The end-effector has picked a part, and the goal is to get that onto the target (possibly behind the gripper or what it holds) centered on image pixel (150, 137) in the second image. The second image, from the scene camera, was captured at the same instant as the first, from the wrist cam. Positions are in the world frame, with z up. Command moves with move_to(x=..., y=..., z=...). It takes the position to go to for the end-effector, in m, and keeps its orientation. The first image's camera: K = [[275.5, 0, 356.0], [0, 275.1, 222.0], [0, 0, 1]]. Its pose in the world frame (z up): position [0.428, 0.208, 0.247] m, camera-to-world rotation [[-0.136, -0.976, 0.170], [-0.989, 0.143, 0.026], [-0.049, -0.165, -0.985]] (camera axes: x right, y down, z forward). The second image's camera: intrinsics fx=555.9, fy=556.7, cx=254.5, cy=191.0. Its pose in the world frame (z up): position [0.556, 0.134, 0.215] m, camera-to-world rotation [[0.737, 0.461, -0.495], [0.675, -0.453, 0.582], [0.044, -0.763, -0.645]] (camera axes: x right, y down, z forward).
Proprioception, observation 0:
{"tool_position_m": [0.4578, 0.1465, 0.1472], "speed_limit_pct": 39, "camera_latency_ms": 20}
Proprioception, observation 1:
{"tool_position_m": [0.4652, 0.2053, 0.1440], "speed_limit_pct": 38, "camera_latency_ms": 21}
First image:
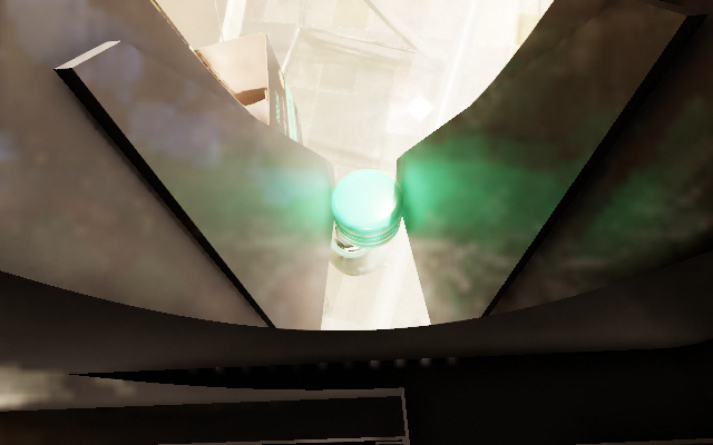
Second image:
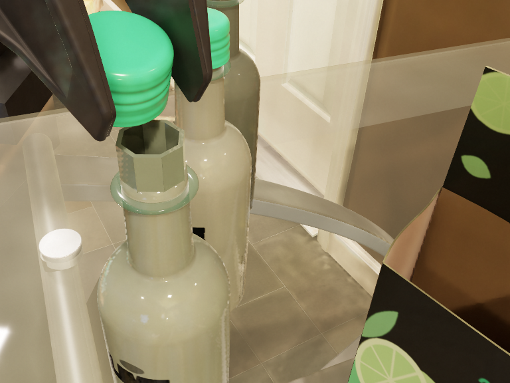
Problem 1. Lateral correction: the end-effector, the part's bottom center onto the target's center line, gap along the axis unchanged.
move_to(x=0.4657, y=0.2137, z=0.1440)
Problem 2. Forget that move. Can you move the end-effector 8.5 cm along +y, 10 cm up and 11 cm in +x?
move_to(x=0.5752, y=0.2903, z=0.2440)
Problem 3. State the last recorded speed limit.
38%
